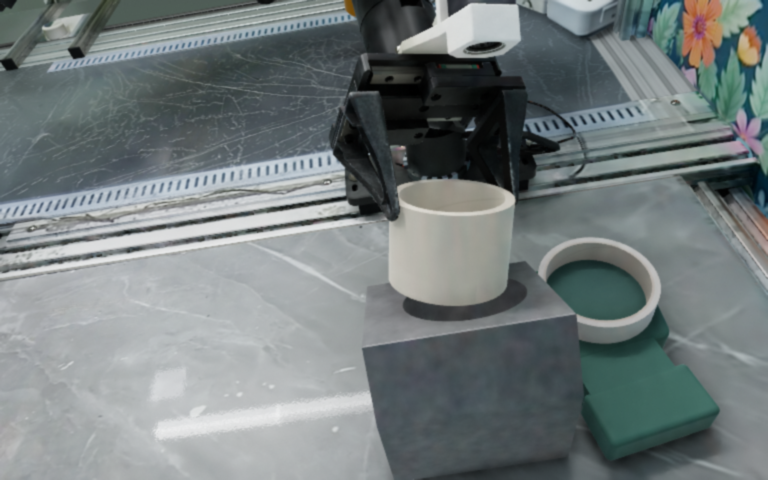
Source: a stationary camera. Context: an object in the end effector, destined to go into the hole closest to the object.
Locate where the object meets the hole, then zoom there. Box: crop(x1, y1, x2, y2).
crop(320, 120, 560, 360)
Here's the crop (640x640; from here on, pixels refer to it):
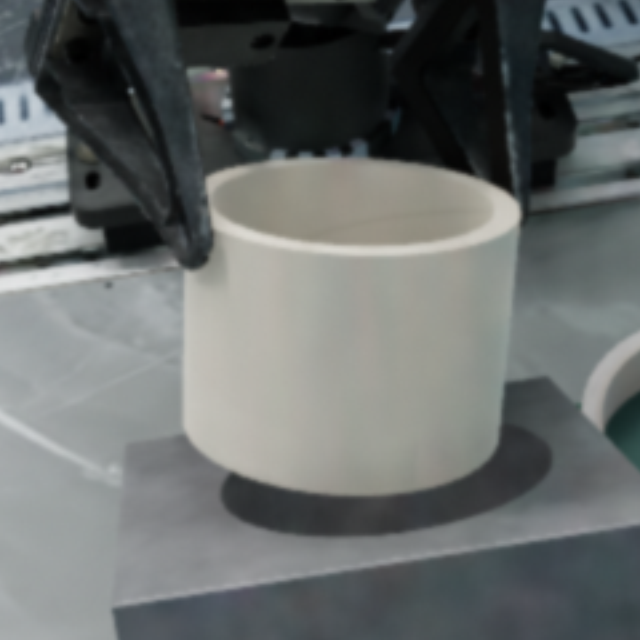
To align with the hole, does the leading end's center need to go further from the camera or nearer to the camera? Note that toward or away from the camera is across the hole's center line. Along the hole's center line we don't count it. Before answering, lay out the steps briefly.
Leading end at (339, 420), hole at (383, 470)
Gap along the axis ≈ 12.1 mm
Pushed straight in, it lands at (345, 465)
Its miss has a component of 10.1 px further from the camera
Scale that way ≈ 1.34 px/mm
Offset = 10.1 / 1.34 = 7.5 mm
Answer: nearer
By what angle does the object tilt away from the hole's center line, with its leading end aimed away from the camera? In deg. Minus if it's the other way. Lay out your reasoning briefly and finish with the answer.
If it were straight, the object would be seen about 72° from end-on
It's seen about 65° from end-on
Its back end leans 72 - 65 = 7° nearer to the camera, so its leading end points further from the camera
Answer: 7
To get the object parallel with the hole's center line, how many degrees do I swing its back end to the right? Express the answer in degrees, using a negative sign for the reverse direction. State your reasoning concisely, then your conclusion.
Leading end at (339, 420)
50 mm back along its center line: (349, 234)
If it were straight, that would be at (311, 230)
The difference has a component of 36.8 px to the right
At about 4.1 px/mm, that's 36.8 / 4.1 = 9.0 mm
Its back end leans asin(9.0 / 50) = 10° that way, so its leading end points to the left
Answer: -10
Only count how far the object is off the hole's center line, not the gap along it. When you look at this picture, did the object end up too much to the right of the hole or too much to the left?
left
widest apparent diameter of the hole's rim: 334 px
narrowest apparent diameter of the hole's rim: 115 px
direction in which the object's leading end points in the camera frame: [-0.01, 0.93, 0.37]
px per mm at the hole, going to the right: 4.0
